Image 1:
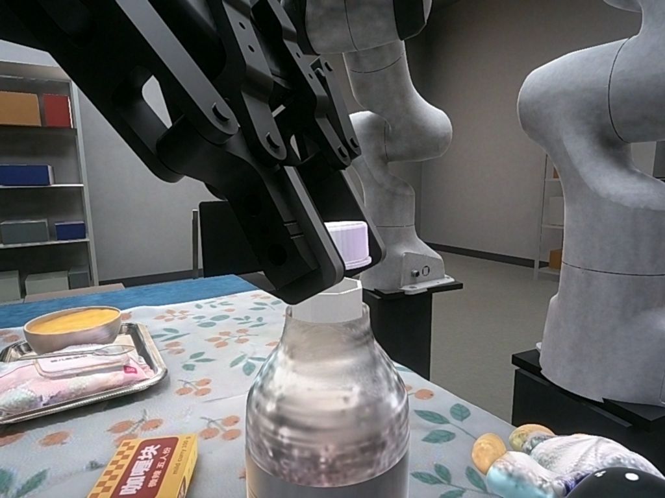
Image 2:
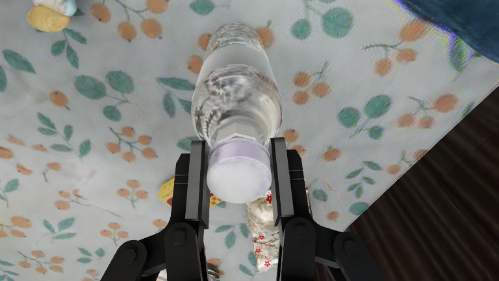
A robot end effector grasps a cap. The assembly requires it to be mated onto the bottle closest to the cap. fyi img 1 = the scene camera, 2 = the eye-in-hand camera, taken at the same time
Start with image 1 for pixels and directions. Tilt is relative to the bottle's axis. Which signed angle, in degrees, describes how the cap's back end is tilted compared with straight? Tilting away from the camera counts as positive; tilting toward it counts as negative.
+3°

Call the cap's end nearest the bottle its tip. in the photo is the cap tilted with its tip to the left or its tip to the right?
right
